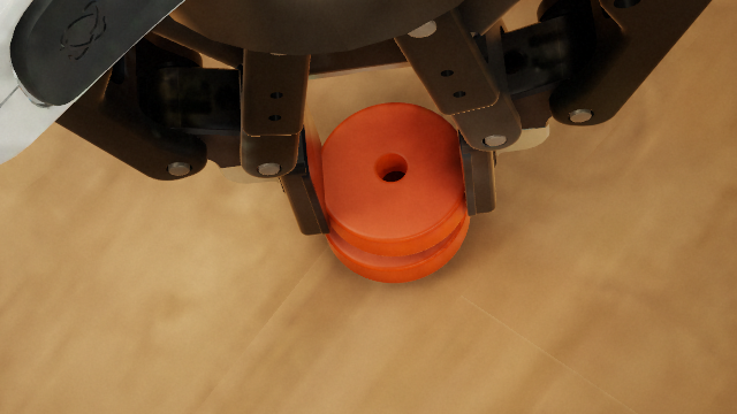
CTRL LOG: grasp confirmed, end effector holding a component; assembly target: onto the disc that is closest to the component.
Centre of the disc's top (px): (392, 199)
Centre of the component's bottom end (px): (396, 187)
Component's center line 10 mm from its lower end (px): (392, 170)
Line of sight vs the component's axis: 24.8 deg
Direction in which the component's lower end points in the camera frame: [0.11, 0.40, 0.91]
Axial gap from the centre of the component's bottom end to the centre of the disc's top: 2.5 mm
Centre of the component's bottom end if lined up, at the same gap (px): (391, 195)
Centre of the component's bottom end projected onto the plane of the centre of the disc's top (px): (397, 191)
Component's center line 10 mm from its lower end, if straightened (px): (391, 171)

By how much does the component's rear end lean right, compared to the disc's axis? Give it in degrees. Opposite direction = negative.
0.7

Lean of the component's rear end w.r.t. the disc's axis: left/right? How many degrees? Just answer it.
0.7 deg right
